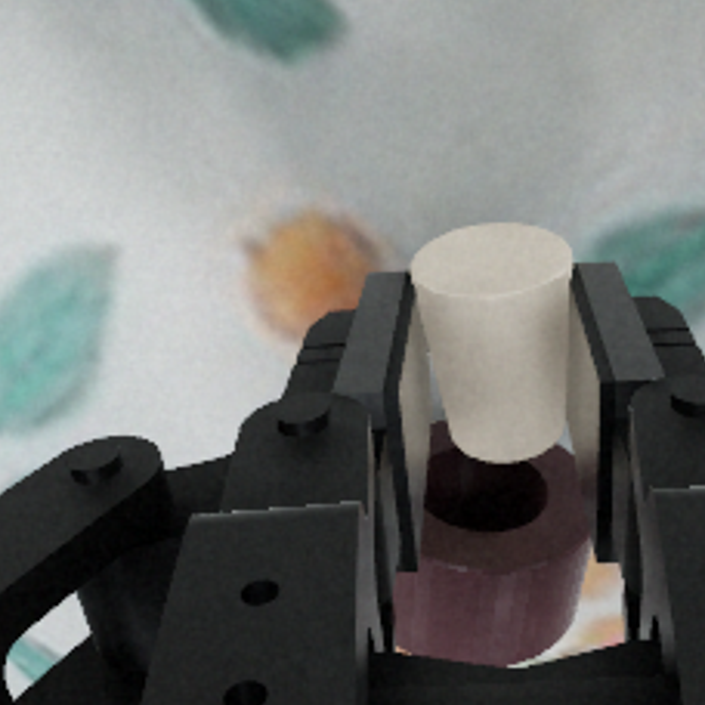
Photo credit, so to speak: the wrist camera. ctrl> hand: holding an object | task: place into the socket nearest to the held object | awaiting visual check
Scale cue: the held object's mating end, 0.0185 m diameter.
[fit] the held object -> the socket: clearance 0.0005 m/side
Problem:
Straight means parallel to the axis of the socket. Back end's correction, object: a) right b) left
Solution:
a

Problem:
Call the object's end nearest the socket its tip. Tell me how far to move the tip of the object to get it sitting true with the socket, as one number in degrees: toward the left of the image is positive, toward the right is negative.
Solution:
11°

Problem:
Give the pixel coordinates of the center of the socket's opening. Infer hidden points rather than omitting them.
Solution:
(481, 487)

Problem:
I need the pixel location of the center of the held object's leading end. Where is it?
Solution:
(507, 427)

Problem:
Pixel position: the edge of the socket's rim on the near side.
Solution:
(474, 531)

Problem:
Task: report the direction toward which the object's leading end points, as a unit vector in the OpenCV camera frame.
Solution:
[0.09, 0.77, 0.64]

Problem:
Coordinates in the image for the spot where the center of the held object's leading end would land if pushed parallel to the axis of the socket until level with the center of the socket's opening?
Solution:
(499, 483)

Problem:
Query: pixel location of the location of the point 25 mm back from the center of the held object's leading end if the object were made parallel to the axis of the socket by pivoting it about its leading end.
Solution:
(530, 265)

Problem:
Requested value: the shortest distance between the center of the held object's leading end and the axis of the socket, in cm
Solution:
0.29 cm
